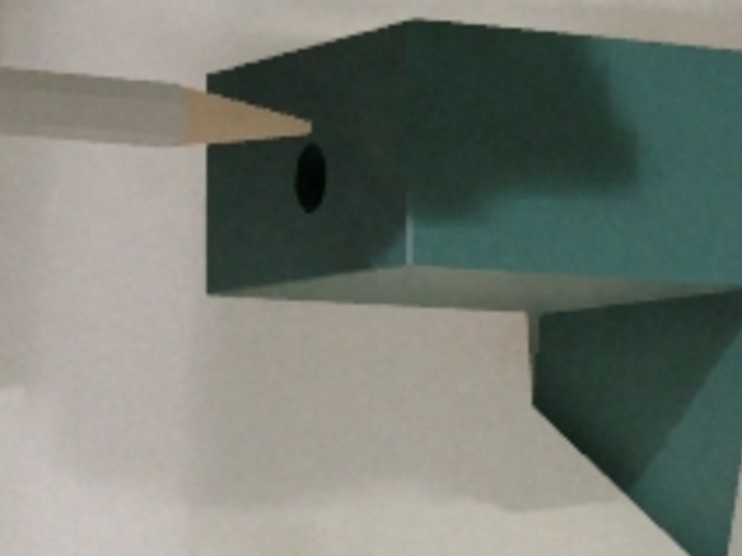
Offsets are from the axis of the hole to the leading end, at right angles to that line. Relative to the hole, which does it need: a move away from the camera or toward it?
away

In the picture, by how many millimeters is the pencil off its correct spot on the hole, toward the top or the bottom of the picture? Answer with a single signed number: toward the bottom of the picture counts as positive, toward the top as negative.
-5 mm

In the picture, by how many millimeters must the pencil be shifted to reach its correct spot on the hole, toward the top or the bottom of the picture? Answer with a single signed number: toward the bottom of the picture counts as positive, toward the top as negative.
+5 mm
